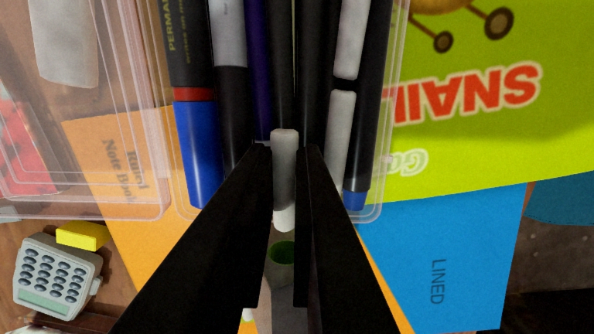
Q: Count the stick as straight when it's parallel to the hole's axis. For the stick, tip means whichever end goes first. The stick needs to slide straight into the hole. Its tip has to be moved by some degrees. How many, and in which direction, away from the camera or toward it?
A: 4 degrees, toward the camera.
